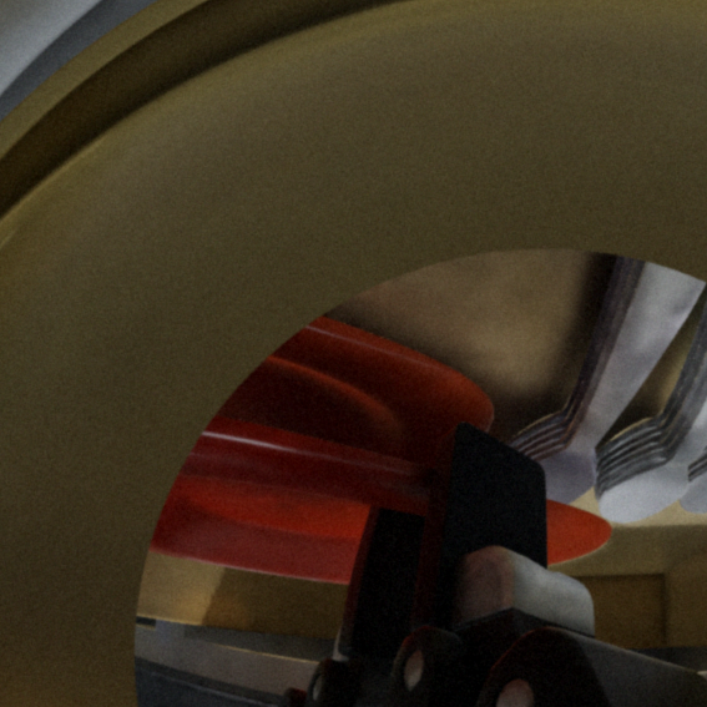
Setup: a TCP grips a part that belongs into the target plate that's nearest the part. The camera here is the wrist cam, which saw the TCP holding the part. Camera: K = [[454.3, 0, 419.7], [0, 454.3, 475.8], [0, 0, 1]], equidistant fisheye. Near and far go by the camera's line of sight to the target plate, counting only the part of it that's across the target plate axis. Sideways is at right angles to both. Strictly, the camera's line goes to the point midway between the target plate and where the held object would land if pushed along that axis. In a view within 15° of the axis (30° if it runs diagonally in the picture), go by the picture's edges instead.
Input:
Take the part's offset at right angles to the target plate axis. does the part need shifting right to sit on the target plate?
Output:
no
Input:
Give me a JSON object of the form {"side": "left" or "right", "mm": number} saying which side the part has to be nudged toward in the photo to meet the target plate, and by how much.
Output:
{"side": "left", "mm": 33.4}
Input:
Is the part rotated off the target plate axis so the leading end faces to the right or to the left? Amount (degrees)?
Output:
1 degree left
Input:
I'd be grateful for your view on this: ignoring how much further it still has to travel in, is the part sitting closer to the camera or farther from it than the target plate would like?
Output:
closer
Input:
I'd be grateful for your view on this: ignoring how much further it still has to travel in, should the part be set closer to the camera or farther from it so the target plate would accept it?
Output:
farther
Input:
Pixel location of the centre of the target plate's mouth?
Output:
[221, 441]
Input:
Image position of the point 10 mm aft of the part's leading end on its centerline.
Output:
[304, 535]
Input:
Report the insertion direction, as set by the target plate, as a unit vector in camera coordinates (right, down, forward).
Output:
[0.07, -0.94, 0.35]
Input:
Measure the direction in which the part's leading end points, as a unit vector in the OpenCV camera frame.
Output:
[0.04, -0.94, 0.35]
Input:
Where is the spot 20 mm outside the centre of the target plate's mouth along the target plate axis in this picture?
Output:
[209, 493]
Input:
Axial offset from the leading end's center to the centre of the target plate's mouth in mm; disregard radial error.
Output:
21.9 mm
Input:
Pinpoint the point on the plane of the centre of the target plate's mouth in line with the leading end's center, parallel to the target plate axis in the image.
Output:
[317, 442]
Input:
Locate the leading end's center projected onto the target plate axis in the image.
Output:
[208, 499]
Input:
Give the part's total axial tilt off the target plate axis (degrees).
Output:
2
